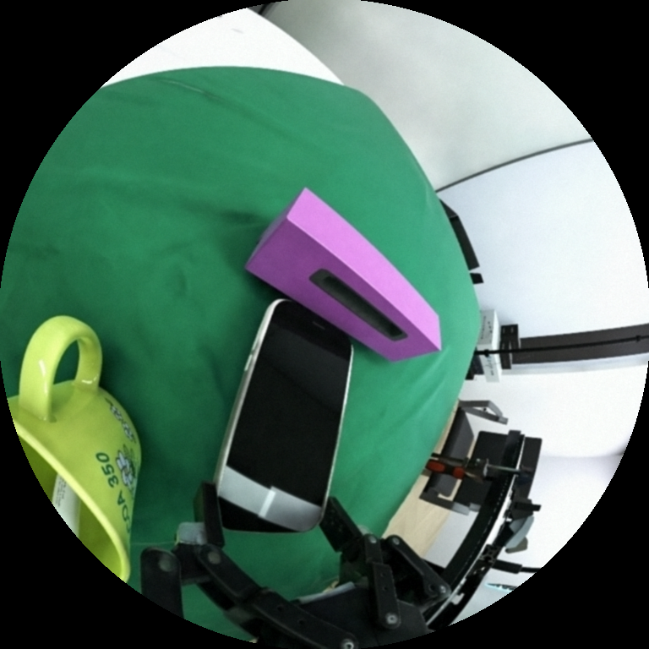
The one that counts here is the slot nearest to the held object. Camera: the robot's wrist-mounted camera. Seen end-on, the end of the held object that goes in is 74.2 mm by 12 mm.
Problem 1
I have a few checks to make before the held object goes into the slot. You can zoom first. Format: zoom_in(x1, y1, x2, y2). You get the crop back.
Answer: zoom_in(110, 220, 500, 610)
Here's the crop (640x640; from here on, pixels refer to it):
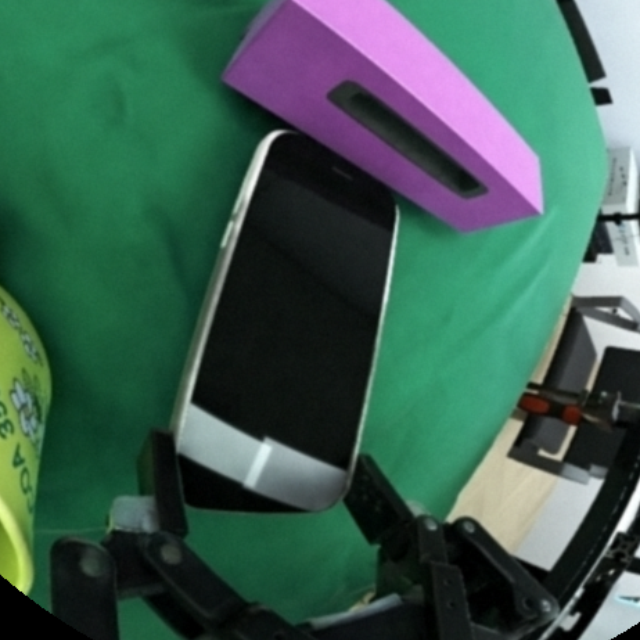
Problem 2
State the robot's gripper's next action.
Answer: Shift the held object 33.0 mm right and 17.9 mm closer to the camera. Then push it straight in.
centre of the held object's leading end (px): (338,163)
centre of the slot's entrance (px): (418,150)
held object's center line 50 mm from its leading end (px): (311,269)
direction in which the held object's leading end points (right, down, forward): [0.19, -0.84, 0.52]
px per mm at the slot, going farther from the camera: 1.4
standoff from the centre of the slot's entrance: 2.6 mm
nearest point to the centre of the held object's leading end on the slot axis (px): (418,155)
